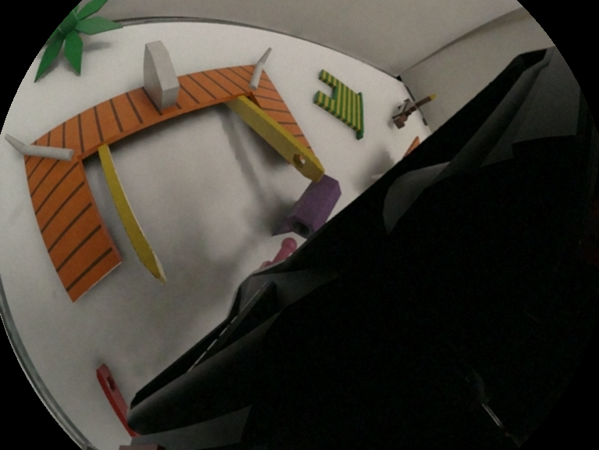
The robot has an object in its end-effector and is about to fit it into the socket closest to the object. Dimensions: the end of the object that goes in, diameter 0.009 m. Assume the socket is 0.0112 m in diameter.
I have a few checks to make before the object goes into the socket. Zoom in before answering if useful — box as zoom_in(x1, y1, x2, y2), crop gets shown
zoom_in(250, 200, 350, 300)
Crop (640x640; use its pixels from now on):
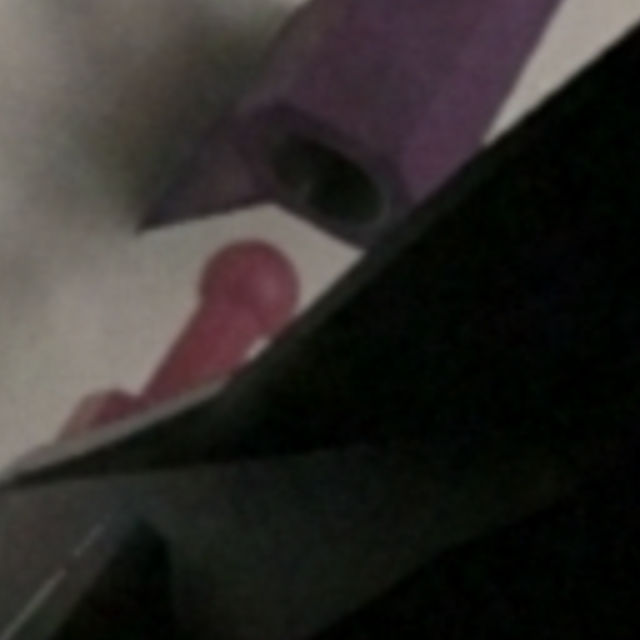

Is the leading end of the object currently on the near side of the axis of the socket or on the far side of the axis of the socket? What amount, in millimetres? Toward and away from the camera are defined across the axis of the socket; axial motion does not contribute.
Far side, 6.8 mm

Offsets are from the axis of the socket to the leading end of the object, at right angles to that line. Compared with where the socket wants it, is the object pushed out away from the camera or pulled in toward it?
Pushed out

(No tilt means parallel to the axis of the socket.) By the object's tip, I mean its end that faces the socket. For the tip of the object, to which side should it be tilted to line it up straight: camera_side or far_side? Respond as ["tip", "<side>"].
["tip", "camera_side"]

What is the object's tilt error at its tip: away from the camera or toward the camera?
The tip is off by 7.3° away from the camera.

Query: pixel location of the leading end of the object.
(272, 253)

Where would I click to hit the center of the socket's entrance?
(324, 180)

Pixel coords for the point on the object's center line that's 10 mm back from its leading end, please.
(217, 339)

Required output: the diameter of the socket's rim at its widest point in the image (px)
132 px

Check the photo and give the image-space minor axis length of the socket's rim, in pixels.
63 px

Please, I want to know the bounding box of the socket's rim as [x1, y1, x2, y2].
[266, 135, 383, 224]

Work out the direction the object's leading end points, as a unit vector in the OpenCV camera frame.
[0.44, -0.68, 0.59]

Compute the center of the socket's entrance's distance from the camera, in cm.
11.6 cm

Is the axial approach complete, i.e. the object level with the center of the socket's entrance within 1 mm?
No

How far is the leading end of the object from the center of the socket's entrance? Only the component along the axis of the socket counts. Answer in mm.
5.1 mm

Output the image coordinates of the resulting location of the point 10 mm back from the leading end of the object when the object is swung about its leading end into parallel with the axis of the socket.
(214, 344)

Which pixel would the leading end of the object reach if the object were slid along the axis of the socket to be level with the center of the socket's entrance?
(300, 209)
